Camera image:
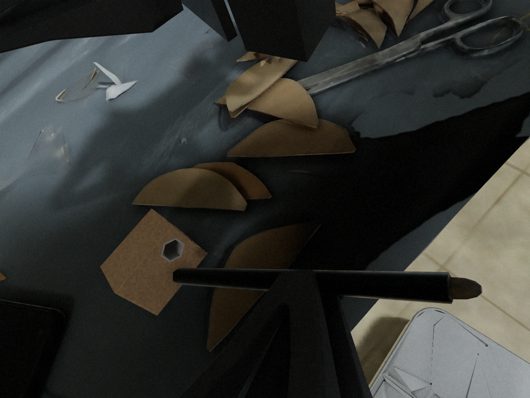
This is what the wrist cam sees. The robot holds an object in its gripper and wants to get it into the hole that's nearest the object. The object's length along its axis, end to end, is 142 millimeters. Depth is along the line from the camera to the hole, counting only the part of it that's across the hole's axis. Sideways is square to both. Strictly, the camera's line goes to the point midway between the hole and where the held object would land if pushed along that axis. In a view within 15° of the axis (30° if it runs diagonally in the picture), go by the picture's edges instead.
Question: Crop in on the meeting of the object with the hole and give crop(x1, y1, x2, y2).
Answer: crop(140, 210, 240, 310)
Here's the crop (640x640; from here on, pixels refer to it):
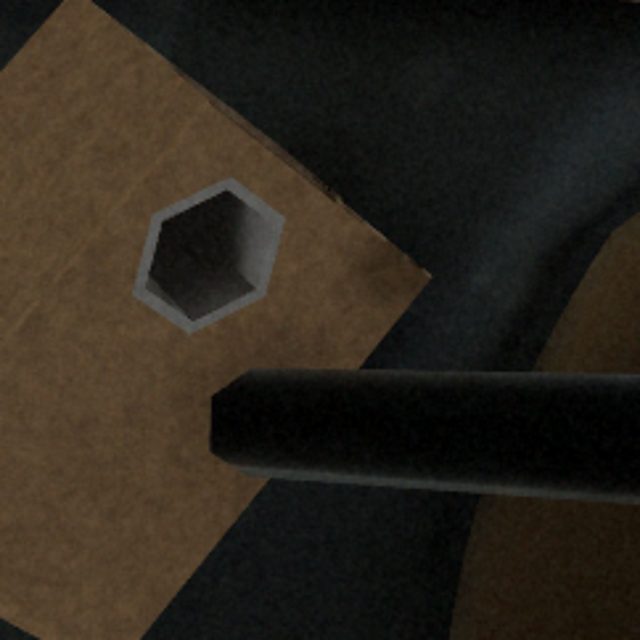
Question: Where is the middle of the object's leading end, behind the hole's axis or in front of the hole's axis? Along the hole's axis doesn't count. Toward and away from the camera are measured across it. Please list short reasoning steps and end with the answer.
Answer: Leading end at (245, 421), hole at (210, 255)
Gap along the axis ≈ 11.8 mm
Pushed straight in, it lands at (192, 364)
Its miss has a component of 66.4 px away from the viewer
Scale that way ≈ 9.36 px/mm
Offset = 66.4 / 9.36 = 7.1 mm
Answer: behind
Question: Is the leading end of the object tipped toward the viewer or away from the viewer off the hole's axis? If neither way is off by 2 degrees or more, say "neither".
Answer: away
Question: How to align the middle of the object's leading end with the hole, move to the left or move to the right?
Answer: right
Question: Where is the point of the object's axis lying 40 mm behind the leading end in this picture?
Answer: (564, 435)
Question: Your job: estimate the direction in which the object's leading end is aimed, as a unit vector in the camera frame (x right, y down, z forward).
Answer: [-0.75, 0.12, 0.65]
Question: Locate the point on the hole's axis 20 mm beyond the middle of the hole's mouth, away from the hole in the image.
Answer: (305, 347)
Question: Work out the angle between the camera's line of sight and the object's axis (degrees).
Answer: 35 degrees
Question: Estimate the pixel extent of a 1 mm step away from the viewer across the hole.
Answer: 9.5
